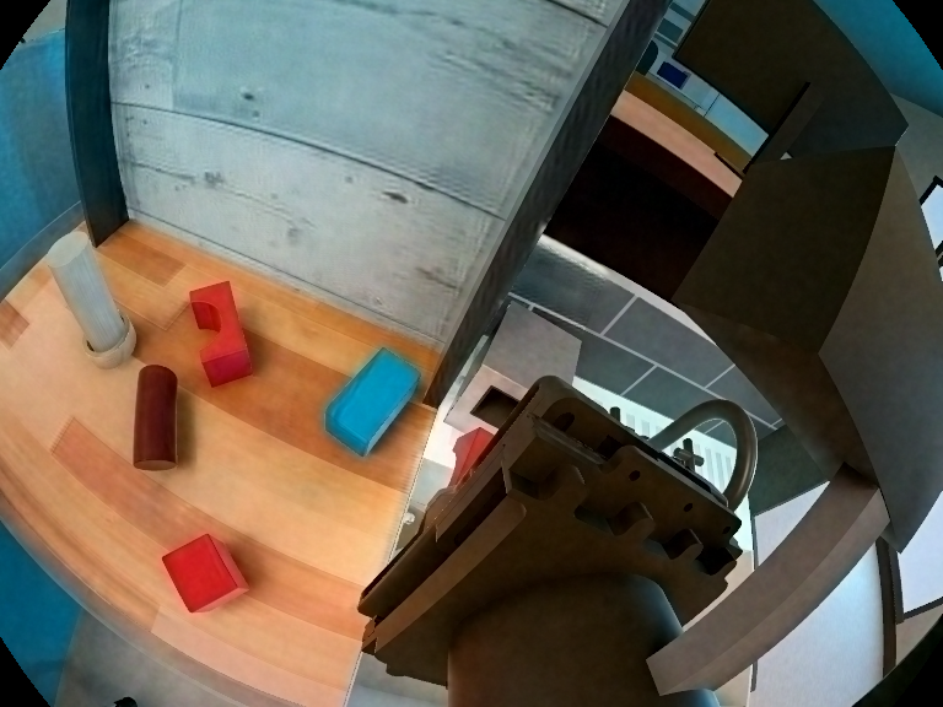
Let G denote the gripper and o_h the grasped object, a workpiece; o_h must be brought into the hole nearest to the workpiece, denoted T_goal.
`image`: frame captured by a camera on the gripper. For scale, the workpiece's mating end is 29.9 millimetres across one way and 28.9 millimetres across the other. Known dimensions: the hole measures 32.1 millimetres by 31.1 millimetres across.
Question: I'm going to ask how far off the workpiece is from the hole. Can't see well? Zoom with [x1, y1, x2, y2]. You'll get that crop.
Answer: [430, 340, 580, 490]
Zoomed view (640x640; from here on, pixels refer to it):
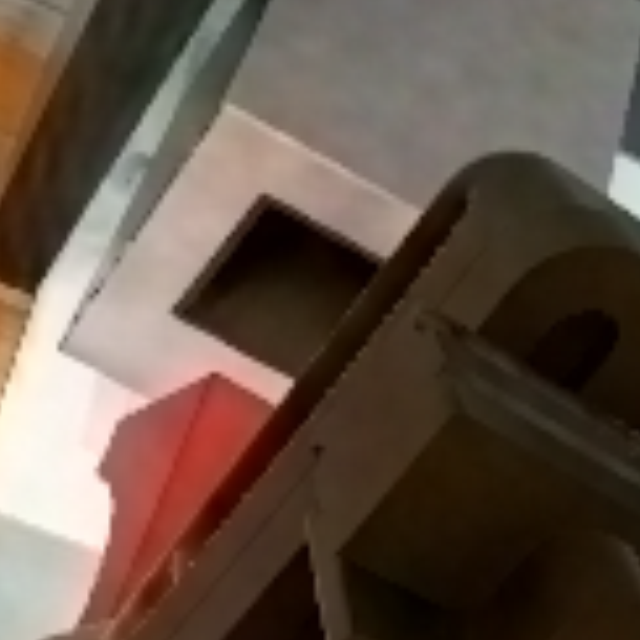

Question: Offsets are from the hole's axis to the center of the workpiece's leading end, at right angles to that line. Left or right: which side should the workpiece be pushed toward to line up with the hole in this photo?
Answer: right

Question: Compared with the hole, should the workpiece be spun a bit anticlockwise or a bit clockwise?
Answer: anticlockwise

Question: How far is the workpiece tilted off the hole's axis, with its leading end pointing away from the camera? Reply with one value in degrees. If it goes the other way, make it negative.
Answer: -9

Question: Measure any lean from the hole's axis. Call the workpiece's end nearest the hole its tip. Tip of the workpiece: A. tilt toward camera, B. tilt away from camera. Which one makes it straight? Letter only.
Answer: B

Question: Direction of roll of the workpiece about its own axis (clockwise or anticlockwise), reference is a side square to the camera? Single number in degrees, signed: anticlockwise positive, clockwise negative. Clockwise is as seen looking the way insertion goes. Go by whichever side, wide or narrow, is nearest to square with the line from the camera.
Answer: -22

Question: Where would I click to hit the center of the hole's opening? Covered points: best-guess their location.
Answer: (327, 318)

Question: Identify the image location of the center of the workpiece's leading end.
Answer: (262, 447)

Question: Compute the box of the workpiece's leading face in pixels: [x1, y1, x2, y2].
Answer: [118, 367, 417, 515]

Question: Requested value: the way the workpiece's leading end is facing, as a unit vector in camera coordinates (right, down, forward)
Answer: [0.36, -0.76, 0.54]

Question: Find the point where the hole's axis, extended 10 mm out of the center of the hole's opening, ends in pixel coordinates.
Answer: (305, 376)

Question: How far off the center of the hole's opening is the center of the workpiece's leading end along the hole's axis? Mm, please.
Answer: 22.3 mm
